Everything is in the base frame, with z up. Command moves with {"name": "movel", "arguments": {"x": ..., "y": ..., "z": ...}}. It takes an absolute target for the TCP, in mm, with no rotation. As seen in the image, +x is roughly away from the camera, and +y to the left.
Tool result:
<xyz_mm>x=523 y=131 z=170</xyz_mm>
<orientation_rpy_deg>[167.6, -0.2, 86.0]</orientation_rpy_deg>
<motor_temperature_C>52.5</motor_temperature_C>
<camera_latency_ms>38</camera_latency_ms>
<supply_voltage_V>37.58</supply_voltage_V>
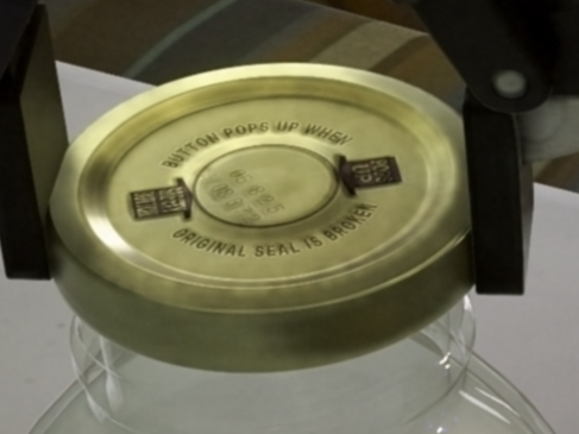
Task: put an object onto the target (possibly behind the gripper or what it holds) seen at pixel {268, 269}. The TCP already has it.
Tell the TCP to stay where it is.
{"name": "movel", "arguments": {"x": 523, "y": 131, "z": 170}}
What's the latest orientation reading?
[167.6, -0.2, 86.0]
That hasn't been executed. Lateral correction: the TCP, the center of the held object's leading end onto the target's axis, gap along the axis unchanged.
{"name": "movel", "arguments": {"x": 523, "y": 132, "z": 170}}
